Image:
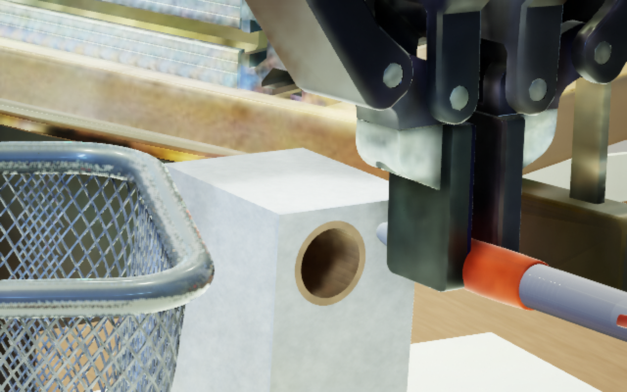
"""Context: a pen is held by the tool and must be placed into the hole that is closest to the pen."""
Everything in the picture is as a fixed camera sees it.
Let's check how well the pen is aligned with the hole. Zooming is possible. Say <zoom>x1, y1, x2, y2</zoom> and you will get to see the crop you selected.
<zoom>210, 60, 470, 320</zoom>
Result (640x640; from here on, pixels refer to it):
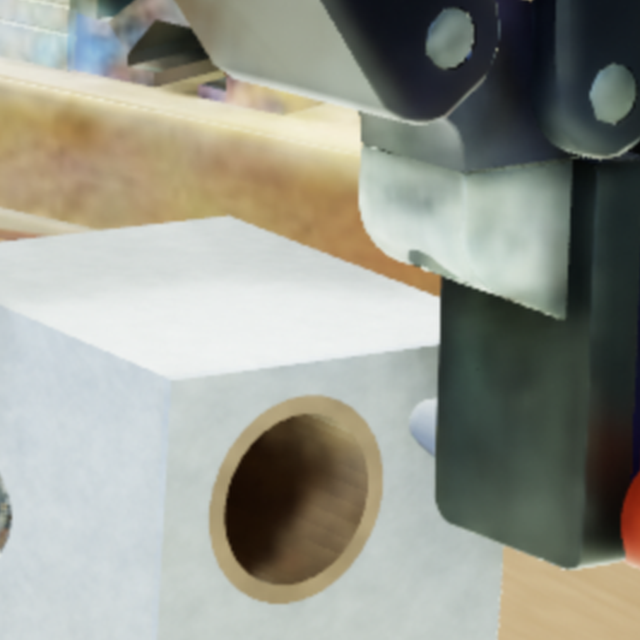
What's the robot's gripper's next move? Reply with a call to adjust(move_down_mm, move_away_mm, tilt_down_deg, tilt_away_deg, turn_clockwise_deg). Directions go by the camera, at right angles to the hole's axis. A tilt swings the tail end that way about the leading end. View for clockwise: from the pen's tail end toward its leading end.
adjust(11.7, -6.4, 2, 1, 0)
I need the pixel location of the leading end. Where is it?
(424, 420)
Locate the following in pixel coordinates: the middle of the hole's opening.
(297, 499)
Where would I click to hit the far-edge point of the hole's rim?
(359, 526)
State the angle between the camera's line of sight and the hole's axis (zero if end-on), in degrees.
40°
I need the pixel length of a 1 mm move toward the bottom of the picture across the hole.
10.5
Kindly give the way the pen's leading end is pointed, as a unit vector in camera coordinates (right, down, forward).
[-0.58, -0.20, 0.79]
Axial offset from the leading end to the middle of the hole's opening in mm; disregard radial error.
5.0 mm
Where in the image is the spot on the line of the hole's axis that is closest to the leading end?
(328, 513)
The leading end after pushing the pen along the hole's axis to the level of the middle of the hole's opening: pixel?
(392, 407)
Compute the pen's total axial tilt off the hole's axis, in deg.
2°
